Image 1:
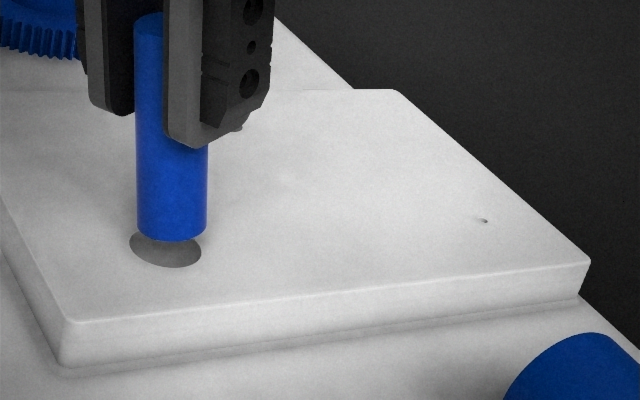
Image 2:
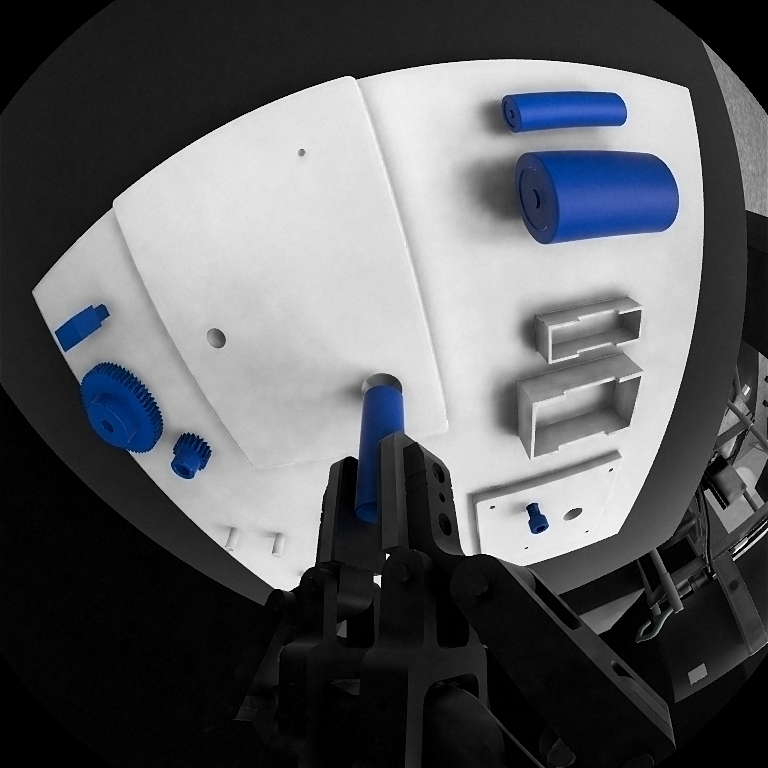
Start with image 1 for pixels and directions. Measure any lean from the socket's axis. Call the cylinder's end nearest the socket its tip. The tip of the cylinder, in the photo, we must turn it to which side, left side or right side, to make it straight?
left
